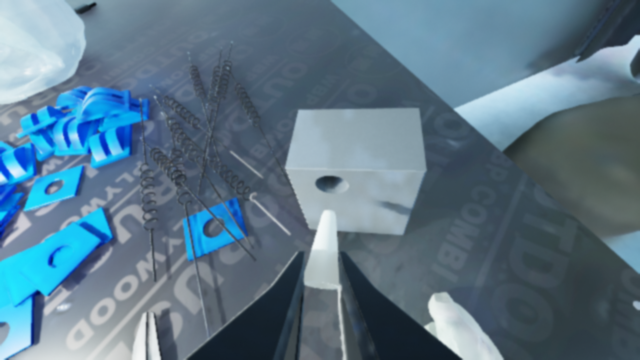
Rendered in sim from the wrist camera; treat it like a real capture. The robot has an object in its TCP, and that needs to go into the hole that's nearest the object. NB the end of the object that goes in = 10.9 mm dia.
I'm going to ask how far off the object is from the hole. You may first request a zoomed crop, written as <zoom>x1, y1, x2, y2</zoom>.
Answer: <zoom>240, 140, 430, 330</zoom>
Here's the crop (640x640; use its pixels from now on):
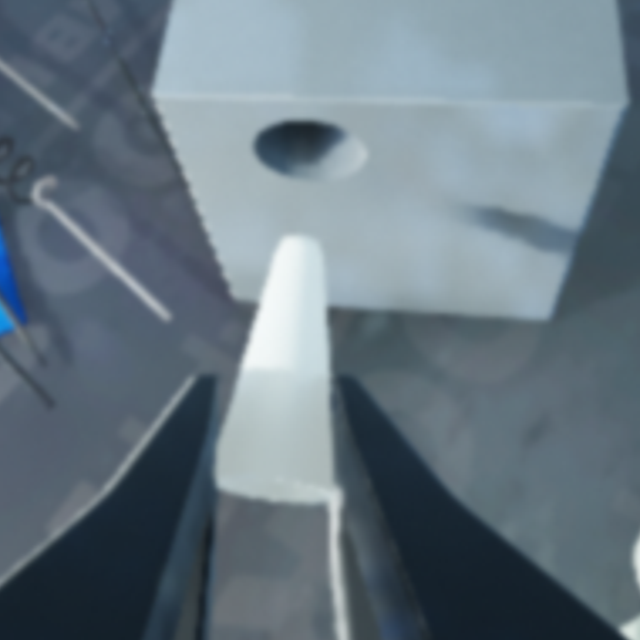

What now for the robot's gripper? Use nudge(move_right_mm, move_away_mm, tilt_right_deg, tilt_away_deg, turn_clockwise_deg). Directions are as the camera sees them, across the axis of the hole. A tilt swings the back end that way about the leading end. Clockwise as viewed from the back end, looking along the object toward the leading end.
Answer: nudge(-0.3, -2.5, 0, -2, 0)

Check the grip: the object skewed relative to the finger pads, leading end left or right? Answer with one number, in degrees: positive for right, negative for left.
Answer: 7

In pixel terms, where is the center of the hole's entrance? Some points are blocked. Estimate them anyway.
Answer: (309, 152)

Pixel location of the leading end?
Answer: (301, 238)

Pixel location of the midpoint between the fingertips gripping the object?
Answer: (273, 414)

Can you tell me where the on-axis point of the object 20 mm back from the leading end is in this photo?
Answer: (284, 381)

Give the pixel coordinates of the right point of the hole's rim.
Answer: (365, 158)

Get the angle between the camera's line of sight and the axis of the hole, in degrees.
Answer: 58

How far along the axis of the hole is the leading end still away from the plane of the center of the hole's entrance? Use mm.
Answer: 12.7 mm

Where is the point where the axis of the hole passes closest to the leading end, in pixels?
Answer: (300, 230)

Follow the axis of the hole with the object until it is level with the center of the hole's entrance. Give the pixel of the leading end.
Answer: (309, 161)

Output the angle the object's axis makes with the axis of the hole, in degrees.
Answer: 2
